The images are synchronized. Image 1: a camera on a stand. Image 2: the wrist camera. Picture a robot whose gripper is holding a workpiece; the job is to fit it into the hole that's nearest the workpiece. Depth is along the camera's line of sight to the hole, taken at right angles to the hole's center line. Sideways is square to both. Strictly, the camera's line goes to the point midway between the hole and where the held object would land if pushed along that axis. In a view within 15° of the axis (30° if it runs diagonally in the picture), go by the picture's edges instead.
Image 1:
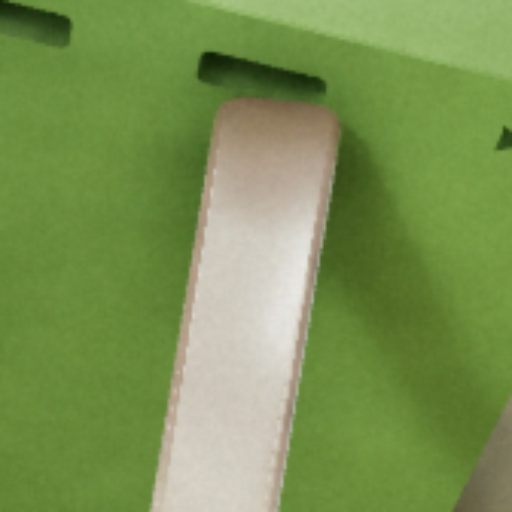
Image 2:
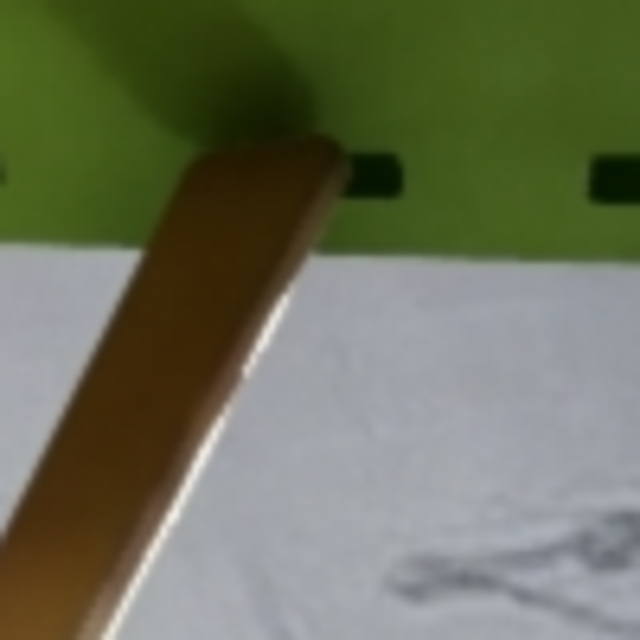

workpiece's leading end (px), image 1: (280, 110)
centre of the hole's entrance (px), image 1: (261, 80)
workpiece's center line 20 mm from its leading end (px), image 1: (259, 239)
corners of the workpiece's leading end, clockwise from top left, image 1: (224, 91), (338, 102), (335, 129), (223, 118)
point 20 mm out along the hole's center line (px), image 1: (237, 210)
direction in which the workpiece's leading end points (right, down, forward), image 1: [0.08, -0.60, 0.79]
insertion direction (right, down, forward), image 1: [0.08, -0.63, 0.78]
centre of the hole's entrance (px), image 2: (314, 174)
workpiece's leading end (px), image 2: (274, 155)
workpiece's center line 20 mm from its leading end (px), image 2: (198, 303)
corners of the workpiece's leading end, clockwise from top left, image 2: (196, 147), (343, 125), (354, 164), (207, 184)
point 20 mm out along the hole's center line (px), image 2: (241, 315)
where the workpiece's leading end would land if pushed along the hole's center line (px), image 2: (278, 148)
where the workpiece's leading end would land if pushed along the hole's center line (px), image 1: (281, 103)

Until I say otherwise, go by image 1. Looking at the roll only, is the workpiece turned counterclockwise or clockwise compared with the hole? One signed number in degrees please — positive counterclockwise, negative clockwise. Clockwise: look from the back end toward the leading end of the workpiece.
10

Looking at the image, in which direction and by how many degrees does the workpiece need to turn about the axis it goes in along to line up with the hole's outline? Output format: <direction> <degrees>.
clockwise 10

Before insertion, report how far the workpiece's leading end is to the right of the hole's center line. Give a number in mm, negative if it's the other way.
2.2

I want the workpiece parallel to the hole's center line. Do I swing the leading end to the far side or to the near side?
near side

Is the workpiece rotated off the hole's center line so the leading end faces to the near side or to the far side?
far side

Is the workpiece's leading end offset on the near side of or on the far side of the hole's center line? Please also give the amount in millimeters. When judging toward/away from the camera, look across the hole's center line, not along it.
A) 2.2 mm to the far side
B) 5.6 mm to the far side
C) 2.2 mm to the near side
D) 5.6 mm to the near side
A

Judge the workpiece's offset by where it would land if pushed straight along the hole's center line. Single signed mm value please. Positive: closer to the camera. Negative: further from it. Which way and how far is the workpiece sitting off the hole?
-2.2

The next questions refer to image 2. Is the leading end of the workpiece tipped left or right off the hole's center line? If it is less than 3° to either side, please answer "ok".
ok
